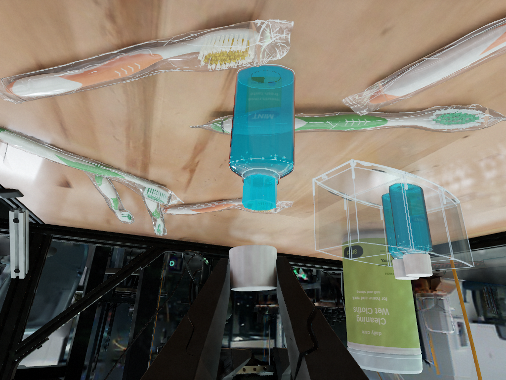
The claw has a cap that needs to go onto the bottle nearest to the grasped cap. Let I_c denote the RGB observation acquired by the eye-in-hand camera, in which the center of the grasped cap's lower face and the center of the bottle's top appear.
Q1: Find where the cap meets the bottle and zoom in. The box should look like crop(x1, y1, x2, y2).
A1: crop(190, 180, 330, 320)
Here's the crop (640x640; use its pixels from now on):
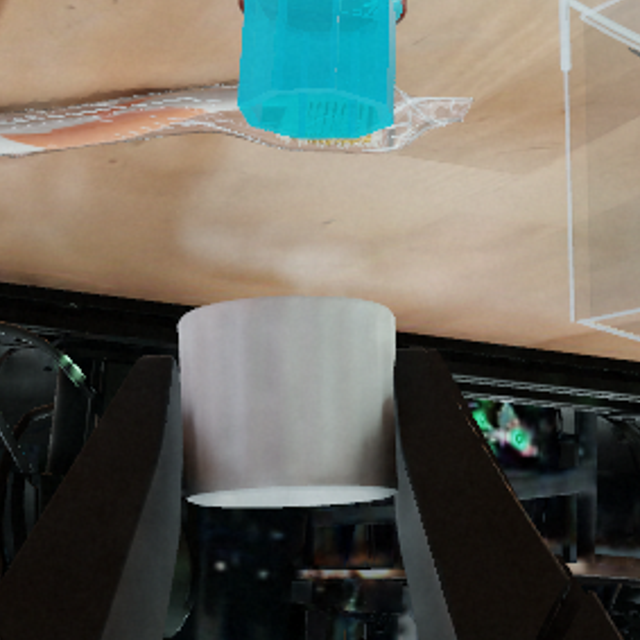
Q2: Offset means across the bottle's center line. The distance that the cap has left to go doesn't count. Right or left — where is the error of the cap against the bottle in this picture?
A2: Left
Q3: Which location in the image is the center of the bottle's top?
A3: [315, 115]
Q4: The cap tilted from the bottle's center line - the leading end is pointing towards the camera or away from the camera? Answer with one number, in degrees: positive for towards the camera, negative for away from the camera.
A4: -1
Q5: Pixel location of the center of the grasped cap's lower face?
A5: [286, 318]
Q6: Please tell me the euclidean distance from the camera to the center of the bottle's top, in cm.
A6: 15.2 cm
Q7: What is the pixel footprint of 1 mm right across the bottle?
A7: 8.9
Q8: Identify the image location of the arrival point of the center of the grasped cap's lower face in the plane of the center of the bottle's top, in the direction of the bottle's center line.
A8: [297, 115]
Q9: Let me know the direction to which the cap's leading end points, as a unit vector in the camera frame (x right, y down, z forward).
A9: [-0.04, -0.92, 0.39]
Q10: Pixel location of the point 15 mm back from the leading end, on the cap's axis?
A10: [291, 465]
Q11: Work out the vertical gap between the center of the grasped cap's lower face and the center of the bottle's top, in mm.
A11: 23.0 mm
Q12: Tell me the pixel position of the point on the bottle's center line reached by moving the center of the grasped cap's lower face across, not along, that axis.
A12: [305, 319]
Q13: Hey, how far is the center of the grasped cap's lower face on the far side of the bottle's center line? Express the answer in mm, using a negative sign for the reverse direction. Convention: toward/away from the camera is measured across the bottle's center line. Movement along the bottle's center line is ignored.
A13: 0.4
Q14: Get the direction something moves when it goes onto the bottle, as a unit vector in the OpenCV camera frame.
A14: [0.05, -0.92, 0.38]
